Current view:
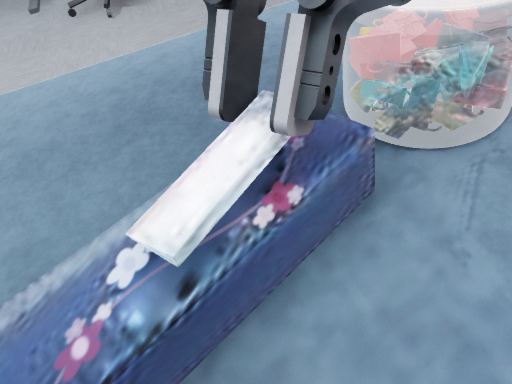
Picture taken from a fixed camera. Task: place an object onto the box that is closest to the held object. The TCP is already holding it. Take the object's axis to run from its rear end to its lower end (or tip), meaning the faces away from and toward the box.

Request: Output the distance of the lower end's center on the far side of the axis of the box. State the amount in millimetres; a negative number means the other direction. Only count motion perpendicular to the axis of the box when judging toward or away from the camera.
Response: 2
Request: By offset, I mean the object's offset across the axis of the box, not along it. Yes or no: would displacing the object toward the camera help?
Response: Yes
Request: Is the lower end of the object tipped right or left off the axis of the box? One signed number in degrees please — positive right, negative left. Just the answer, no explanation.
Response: 1.0
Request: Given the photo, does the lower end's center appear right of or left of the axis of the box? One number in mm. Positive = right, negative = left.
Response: 17
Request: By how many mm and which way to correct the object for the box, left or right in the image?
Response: 17 mm left
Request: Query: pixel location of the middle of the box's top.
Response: (198, 223)
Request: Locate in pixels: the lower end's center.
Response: (230, 173)
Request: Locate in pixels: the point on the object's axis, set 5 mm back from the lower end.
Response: (227, 162)
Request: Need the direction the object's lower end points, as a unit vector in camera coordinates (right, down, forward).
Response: [0.18, 0.69, 0.70]
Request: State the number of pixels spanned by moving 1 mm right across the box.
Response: 2.7
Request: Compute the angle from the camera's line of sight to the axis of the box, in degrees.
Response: 43.7
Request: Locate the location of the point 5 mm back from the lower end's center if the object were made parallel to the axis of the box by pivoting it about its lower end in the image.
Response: (227, 162)
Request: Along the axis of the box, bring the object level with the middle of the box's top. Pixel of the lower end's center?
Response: (239, 204)
